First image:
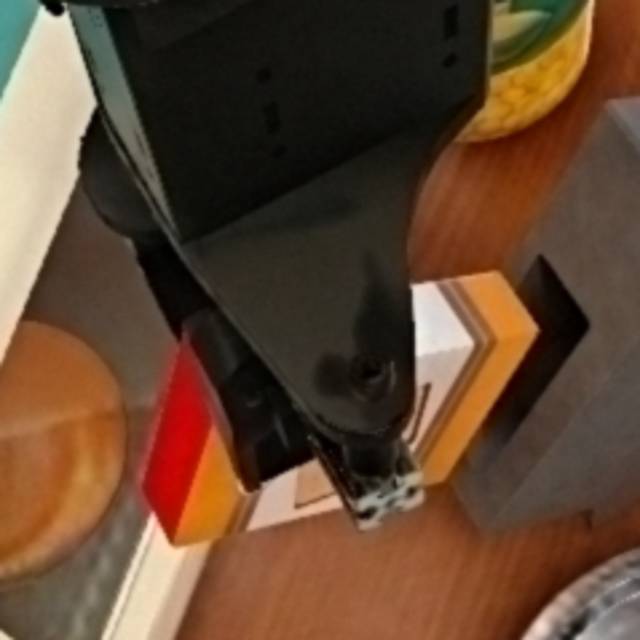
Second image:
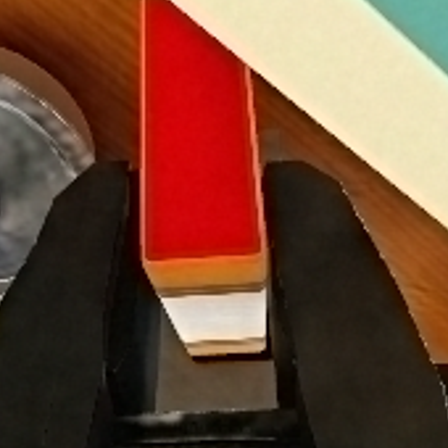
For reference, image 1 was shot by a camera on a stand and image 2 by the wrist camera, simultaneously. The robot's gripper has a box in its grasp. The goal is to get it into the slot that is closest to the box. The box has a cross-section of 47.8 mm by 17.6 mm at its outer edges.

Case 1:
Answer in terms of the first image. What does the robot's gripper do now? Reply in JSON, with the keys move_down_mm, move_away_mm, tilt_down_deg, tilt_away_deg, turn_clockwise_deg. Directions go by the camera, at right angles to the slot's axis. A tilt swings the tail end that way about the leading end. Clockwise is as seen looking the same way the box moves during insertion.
{"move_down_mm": -0.2, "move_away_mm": 2.5, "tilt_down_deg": 0, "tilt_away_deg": -1, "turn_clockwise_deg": 1}
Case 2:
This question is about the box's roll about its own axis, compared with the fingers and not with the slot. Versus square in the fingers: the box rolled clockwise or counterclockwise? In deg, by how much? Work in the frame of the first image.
counterclockwise, 1 degree
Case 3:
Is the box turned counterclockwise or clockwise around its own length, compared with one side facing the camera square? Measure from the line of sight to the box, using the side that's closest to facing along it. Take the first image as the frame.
counterclockwise
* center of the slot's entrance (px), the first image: [508, 373]
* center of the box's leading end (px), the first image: [472, 382]
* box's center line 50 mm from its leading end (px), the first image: [277, 424]
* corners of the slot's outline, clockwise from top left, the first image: [540, 251], [592, 324], [480, 479], [439, 414]
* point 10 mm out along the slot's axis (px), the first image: [473, 381]
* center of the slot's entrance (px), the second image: [229, 256]
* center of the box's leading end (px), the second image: [221, 250]
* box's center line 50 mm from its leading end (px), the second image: [206, 168]
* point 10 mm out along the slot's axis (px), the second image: [227, 245]
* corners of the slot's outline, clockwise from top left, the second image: [188, 167], [262, 163], [277, 359], [191, 362]
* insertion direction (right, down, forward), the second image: [0.09, 0.51, 0.86]
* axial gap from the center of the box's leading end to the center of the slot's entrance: 12.3 mm
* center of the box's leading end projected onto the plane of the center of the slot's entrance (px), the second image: [223, 264]
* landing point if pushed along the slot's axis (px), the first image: [515, 373]
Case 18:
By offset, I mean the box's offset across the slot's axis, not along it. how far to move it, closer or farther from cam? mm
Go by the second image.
farther, 1.7 mm
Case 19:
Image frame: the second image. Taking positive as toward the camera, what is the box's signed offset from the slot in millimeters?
+1.7 mm
